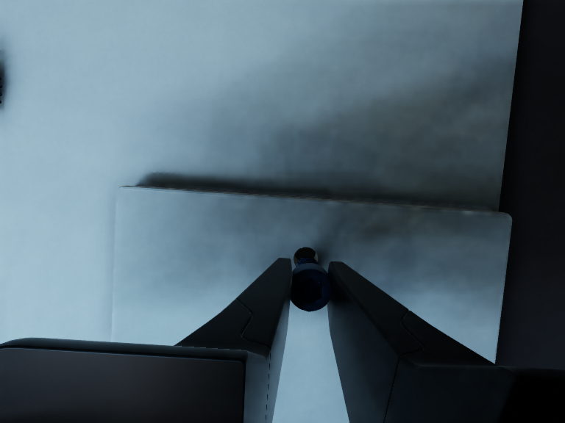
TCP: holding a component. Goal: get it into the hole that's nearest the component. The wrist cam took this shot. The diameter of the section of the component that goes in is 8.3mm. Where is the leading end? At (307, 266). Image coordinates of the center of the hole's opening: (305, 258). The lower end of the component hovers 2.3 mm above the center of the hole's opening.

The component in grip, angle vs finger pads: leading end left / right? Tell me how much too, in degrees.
3° right
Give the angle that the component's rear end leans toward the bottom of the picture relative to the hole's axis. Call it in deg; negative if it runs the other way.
+1
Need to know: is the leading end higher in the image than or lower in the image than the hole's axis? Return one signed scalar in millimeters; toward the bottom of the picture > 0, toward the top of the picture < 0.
+2.5
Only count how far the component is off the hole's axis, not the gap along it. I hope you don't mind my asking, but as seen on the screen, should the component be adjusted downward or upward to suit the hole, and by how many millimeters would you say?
Upward, 2.5 mm
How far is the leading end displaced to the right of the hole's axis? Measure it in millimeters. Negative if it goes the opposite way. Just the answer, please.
+0.5
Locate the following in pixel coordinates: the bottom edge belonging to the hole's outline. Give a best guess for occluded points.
(305, 270)
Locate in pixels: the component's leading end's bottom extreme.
(307, 277)
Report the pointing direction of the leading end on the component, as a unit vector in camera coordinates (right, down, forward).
[0.04, -0.08, 1.00]
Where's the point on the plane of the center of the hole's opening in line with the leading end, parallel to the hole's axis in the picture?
(307, 265)
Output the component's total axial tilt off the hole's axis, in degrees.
1
